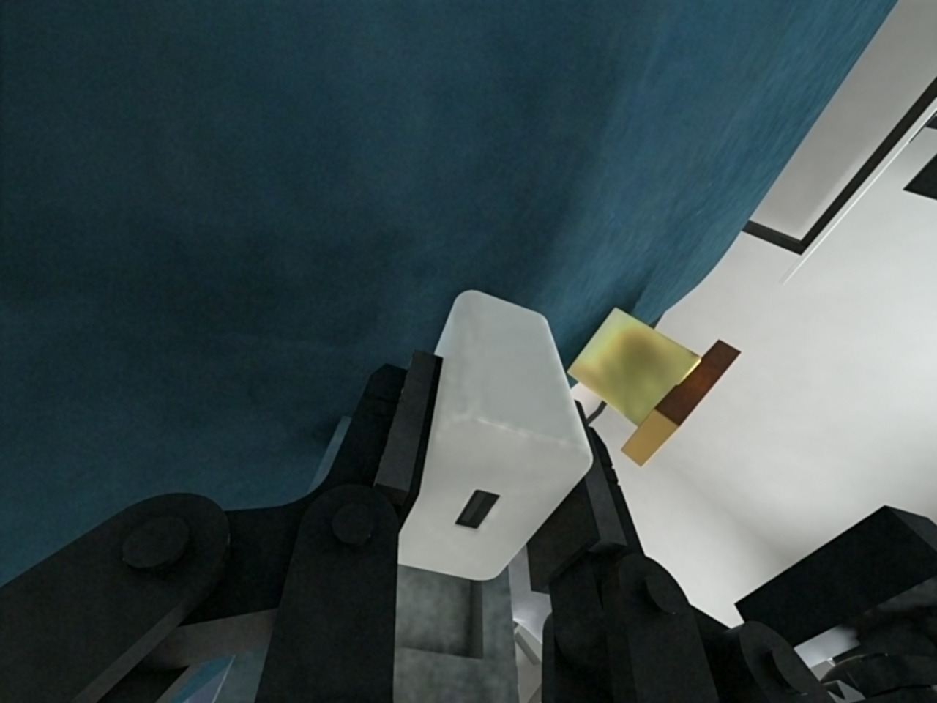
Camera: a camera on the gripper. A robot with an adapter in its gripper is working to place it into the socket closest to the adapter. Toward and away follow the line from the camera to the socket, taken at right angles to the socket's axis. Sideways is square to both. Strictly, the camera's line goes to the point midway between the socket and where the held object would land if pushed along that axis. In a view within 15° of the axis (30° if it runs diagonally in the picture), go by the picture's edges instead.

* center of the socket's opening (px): (432, 542)
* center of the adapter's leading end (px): (444, 483)
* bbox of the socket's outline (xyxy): [356, 461, 483, 660]
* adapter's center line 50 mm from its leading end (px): (516, 349)
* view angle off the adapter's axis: 39 degrees
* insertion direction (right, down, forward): [-0.34, 0.80, 0.50]
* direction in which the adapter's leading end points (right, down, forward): [-0.35, 0.78, 0.52]
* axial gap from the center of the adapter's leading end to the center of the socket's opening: 19.2 mm
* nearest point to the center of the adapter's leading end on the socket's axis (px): (452, 505)
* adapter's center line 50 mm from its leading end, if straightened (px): (513, 346)
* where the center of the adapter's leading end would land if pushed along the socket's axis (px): (425, 520)
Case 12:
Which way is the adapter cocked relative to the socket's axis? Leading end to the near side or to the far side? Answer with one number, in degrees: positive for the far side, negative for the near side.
1
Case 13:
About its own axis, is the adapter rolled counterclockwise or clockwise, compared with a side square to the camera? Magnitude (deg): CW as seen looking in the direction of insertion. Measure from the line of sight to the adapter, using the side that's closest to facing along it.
counterclockwise, 19 degrees
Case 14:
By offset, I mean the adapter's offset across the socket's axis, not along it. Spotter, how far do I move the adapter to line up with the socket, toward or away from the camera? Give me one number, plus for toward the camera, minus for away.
+5.3 mm
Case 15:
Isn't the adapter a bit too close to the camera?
No
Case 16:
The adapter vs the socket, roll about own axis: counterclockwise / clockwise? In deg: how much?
0 degrees
